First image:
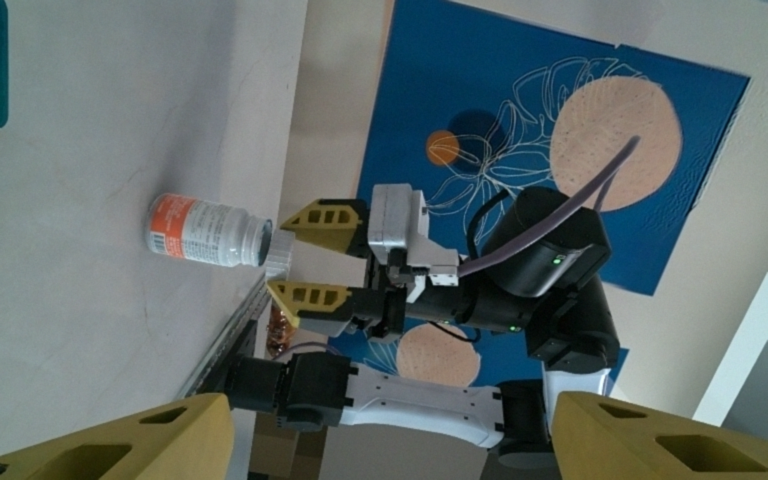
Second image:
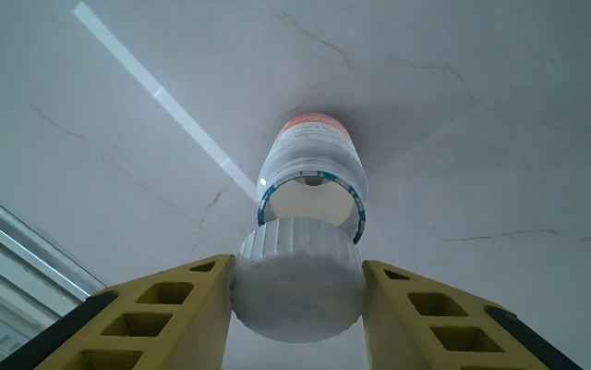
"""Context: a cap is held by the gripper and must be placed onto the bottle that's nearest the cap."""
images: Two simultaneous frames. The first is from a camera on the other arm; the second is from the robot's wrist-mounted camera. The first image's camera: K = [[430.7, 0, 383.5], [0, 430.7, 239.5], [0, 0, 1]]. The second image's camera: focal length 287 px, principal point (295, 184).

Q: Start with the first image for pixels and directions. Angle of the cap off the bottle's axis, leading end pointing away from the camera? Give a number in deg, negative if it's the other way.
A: -6
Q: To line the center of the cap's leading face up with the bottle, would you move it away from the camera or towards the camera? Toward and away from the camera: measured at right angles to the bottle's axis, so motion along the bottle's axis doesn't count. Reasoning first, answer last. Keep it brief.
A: The first image: leading end at (270, 255), bottle at (265, 242)
The second image: leading end at (298, 265), bottle at (311, 221)
Let g be the gap along the axis, d the offset away from the first image's camera, and s the offset downward in the first image
s ≈ 8.8 mm
In the first image it looks 5.2 mm out along the axis: 0.98 g + 0.2 d = 5.2
In the second image it looks 15.2 mm out along the axis: 0.52 g + 0.81 d + 0.27 s = 15.2
Solving: g = 2.4 mm, d = 14.3 mm
Answer: Towards
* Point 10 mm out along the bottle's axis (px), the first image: (279, 245)
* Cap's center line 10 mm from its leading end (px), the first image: (283, 258)
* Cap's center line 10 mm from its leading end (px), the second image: (298, 289)
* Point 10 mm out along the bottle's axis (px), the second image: (310, 239)
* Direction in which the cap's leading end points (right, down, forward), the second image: [0.01, -0.49, 0.87]
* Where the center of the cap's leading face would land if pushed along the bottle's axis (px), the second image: (298, 261)
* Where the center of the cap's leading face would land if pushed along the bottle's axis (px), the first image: (267, 255)
